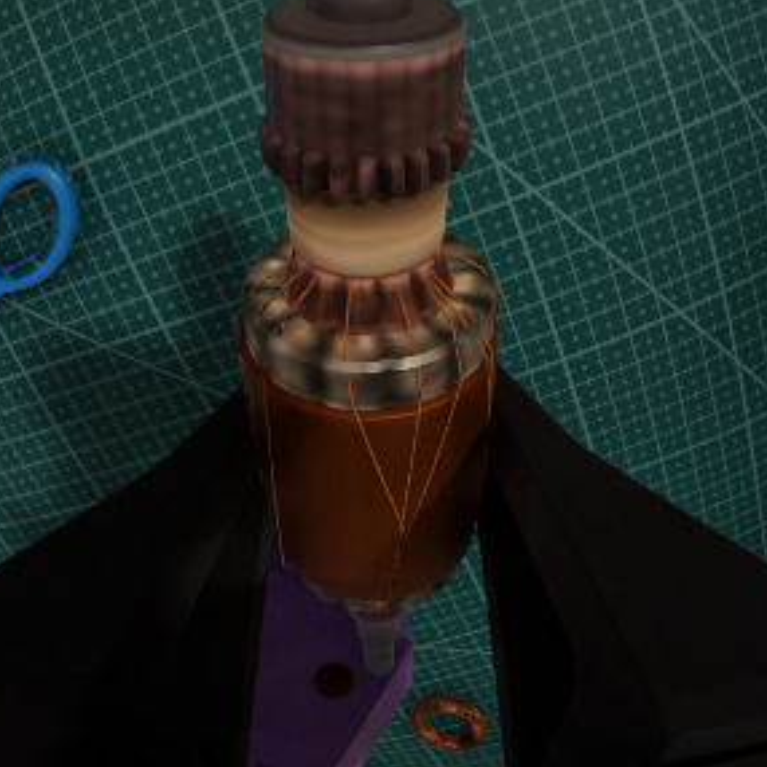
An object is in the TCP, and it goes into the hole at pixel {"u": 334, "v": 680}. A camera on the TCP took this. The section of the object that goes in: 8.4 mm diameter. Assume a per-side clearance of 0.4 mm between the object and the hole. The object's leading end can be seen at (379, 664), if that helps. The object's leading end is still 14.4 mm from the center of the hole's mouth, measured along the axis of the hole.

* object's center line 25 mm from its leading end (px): (377, 614)
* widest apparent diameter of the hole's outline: 40 px
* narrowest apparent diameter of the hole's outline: 35 px
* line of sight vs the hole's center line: 20 deg
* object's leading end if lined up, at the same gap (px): (330, 659)
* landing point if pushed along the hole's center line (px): (380, 684)

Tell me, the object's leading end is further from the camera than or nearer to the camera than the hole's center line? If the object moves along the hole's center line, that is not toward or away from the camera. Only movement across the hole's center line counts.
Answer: nearer

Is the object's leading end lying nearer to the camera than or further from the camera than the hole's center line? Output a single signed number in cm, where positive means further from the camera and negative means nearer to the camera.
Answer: -0.23

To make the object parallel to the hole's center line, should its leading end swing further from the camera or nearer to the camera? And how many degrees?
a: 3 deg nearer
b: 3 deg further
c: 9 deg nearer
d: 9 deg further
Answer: b

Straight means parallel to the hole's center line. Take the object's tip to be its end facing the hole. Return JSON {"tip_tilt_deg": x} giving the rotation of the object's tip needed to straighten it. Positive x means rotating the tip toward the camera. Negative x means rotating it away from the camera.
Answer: {"tip_tilt_deg": -3}
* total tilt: 3 deg
